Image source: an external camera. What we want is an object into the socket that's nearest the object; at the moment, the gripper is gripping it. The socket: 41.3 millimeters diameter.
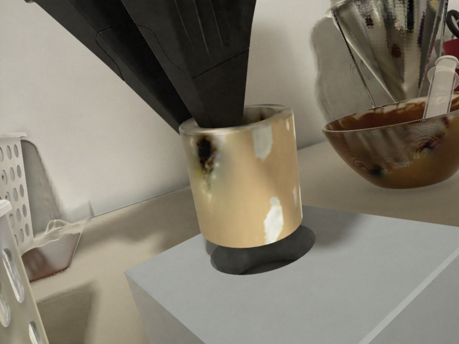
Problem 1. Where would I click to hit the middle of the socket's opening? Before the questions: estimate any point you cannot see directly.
[261, 245]
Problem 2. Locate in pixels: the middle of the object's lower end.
[250, 218]
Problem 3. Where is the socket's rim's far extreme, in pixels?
[256, 227]
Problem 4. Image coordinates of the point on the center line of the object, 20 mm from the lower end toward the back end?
[243, 170]
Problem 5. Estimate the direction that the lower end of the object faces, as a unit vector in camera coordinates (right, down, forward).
[0.15, 0.92, 0.35]
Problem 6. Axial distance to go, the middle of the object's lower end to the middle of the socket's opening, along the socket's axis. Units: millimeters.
11.1 mm
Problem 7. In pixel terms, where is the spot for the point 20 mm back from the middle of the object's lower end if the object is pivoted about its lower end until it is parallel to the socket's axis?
[237, 169]
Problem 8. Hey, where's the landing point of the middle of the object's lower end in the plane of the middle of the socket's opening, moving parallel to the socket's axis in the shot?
[257, 244]
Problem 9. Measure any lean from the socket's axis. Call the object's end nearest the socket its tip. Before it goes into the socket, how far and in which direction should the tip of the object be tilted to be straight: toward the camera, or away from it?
9° toward the camera
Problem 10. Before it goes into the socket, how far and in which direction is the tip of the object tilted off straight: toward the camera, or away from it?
9° away from the camera
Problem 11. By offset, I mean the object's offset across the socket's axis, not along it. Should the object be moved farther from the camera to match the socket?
No
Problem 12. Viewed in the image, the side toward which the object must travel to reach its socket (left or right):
Right
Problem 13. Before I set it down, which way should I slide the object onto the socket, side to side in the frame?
Right
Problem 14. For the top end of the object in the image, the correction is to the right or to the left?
left
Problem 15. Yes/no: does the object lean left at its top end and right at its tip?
no
